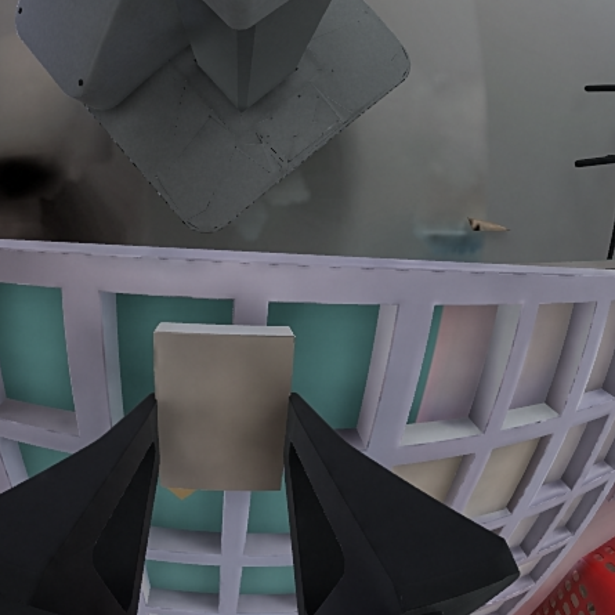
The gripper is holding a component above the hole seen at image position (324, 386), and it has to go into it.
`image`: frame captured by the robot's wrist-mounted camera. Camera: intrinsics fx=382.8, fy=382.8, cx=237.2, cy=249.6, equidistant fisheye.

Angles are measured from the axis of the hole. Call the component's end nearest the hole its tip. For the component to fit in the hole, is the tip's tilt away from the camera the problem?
Yes

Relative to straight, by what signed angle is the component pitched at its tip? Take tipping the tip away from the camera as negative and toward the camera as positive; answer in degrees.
-6°

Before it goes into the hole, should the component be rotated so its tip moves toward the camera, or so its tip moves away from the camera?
It should be rotated so its tip moves toward the camera.

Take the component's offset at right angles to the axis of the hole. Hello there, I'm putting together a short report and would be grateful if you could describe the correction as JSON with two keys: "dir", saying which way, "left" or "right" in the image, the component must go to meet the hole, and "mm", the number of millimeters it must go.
{"dir": "right", "mm": 32}

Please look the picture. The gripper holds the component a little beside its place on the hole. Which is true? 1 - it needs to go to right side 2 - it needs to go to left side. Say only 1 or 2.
1

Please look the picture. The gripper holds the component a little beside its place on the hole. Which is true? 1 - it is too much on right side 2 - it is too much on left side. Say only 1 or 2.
2

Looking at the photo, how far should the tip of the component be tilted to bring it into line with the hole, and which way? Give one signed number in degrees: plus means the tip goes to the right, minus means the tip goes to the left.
2°

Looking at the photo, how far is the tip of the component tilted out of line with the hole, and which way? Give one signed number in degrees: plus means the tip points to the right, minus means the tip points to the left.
-2°

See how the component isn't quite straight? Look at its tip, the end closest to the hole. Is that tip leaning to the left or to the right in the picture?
Left
